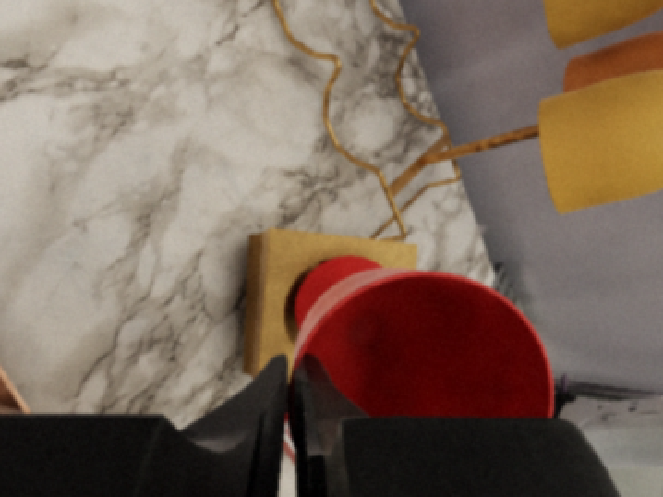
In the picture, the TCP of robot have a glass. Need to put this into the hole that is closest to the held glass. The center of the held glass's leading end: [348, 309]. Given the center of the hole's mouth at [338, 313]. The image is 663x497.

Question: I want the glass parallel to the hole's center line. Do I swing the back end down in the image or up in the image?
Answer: Up

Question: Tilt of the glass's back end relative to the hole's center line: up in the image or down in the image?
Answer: Down

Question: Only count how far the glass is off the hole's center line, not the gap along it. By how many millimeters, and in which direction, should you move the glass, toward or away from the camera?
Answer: 3 mm toward the camera

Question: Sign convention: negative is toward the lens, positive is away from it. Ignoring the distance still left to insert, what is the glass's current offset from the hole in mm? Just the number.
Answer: 3

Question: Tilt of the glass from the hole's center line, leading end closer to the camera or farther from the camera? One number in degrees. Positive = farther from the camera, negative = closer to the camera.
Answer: 10

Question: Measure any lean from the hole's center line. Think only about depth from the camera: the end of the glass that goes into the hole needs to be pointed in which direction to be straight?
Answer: Toward the camera

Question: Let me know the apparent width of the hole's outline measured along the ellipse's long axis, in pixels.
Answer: 111 px

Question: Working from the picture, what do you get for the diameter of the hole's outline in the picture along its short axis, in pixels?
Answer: 104 px

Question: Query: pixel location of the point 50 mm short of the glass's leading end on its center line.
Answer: [360, 324]

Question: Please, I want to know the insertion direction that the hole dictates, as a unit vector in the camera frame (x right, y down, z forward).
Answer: [-0.23, -0.01, 0.97]

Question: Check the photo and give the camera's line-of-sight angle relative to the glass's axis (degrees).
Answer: 13°

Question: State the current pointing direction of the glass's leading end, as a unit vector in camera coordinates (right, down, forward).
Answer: [-0.03, -0.11, 0.99]

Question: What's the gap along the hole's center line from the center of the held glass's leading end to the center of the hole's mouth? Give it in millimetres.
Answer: Can't tell exactly from this far: roughly 0 to 23 mm. A closer look would settle it.

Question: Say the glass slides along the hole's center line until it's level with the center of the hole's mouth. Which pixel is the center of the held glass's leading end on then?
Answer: [343, 308]

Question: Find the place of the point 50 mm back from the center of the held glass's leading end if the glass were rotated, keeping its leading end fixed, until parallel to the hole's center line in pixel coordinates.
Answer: [377, 315]
